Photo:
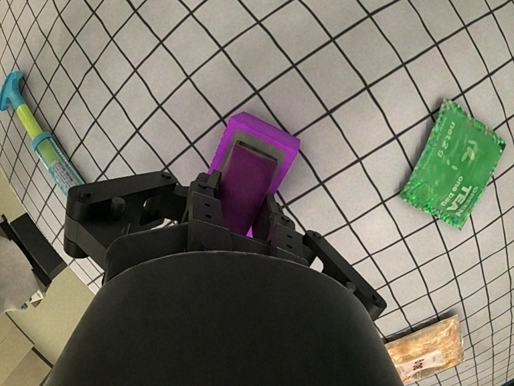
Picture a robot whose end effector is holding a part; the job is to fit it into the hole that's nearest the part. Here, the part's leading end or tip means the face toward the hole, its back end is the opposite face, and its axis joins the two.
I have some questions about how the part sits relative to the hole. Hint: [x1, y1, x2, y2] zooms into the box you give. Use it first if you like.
[160, 120, 320, 280]
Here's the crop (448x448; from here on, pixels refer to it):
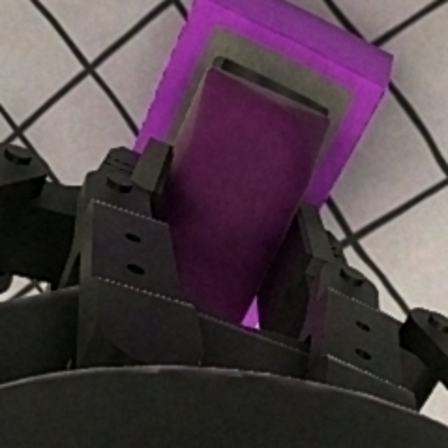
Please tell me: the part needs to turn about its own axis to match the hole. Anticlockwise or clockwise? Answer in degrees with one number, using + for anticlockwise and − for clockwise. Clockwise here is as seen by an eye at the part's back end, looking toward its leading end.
-1
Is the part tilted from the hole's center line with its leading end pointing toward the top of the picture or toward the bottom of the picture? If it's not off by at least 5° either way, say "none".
down
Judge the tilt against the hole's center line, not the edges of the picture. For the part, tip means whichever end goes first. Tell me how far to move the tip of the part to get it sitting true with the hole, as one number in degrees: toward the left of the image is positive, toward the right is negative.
-16°
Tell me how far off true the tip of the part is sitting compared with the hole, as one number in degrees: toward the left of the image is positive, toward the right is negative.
16°
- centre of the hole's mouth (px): (225, 185)
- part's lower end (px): (215, 199)
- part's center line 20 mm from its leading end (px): (217, 221)
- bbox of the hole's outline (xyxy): [132, 52, 333, 302]
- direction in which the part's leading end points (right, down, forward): [-0.09, -0.25, 0.96]
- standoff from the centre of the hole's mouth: 11.9 mm
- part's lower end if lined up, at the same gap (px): (213, 202)
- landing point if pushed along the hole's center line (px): (227, 182)
